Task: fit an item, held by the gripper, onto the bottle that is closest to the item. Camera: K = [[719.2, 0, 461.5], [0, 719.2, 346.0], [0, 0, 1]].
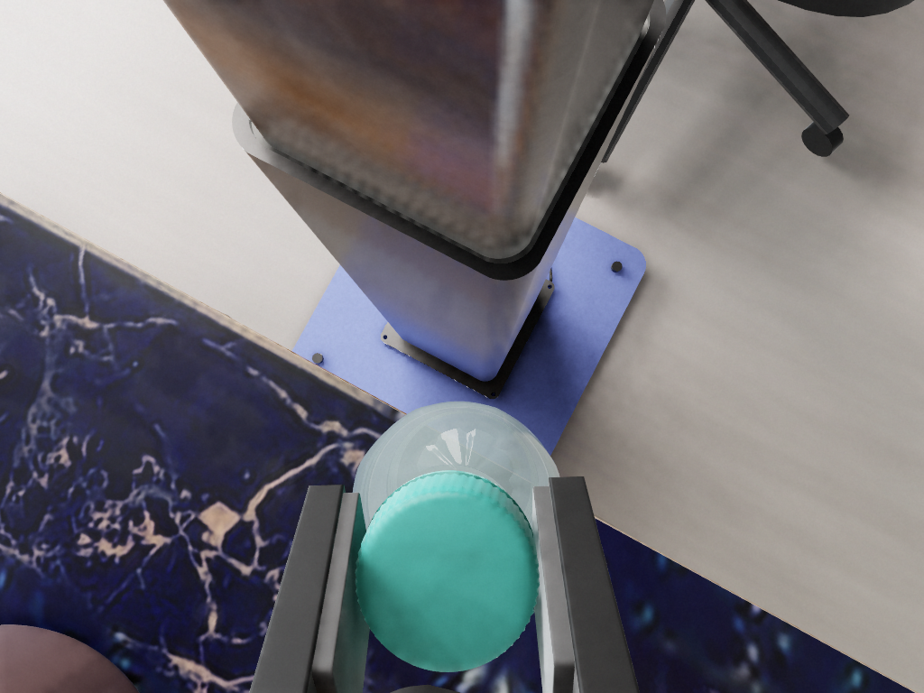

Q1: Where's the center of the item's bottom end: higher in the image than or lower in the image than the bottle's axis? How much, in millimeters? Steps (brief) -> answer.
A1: Leading end at (450, 555), bottle at (450, 538)
Gap along the axis ≈ 17.2 mm
Pushed straight on, it lands at (453, 541)
Its miss has a component of 2.9 px down in the image
Scale that way ≈ 4.66 px/mm
Offset = 2.9 / 4.66 = 0.6 mm
=> 0.6 mm lower
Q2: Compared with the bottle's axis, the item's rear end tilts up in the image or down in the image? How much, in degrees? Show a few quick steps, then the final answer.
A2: Leading end at (450, 555)
10 mm back along its center line: (448, 570)
If it were straight, that would be at (448, 565)
The difference has a component of 5.4 px down in the image
At about 5.66 px/mm, that's 5.4 / 5.66 = 1.0 mm
Its rear end leans asin(1.0 / 10) = 6° that way, so its leading end points up in the image
=> 6° down
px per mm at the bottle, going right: 4.6
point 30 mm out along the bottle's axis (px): (444, 564)
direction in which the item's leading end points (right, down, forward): [0.02, 0.02, 1.00]
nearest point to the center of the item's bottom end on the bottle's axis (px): (447, 552)
